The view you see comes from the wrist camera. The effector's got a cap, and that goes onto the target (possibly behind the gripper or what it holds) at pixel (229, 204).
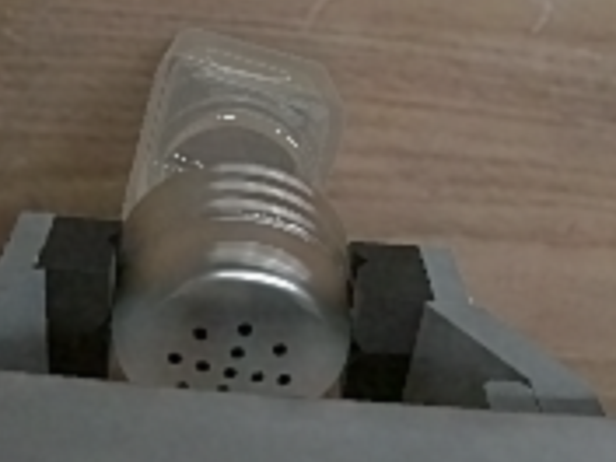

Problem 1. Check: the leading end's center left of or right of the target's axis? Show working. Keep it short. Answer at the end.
Leading end at (233, 258), target at (229, 204)
Gap along the axis ≈ 16.6 mm
Pushed straight on, it lands at (235, 227)
Its miss has a component of 5.8 px right
Scale that way ≈ 6.27 px/mm
Offset = 5.8 / 6.27 = 0.9 mm
=> Right
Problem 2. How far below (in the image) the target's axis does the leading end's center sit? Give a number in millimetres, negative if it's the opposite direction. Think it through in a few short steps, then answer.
Leading end at (233, 258), target at (229, 204)
Gap along the axis ≈ 16.6 mm
Pushed straight on, it lands at (235, 227)
Its miss has a component of 22.6 px down in the image
Scale that way ≈ 6.06 px/mm
Offset = 22.6 / 6.06 = 3.7 mm
=> +3.7
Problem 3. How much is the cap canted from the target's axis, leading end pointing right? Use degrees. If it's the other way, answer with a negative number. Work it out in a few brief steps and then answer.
Leading end at (233, 258)
20 mm back along its center line: (230, 358)
If it were straight, that would be at (231, 307)
The difference has a component of 0.5 px left
At about 8.07 px/mm, that's 0.5 / 8.07 = 0.1 mm
Its back end leans asin(0.1 / 20) = 0° that way
=> 0
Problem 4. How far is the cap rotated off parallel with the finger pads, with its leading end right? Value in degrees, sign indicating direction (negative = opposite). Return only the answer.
-1
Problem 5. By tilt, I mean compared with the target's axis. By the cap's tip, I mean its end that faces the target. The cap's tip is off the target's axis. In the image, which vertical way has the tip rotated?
Up
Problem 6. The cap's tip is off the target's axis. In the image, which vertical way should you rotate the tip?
Down
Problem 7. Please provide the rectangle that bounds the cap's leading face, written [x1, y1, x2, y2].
[120, 162, 348, 339]
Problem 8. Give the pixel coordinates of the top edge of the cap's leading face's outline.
(234, 162)
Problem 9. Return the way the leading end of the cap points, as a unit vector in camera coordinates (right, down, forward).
[0.06, -0.66, 0.75]
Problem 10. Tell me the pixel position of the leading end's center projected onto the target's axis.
(227, 232)
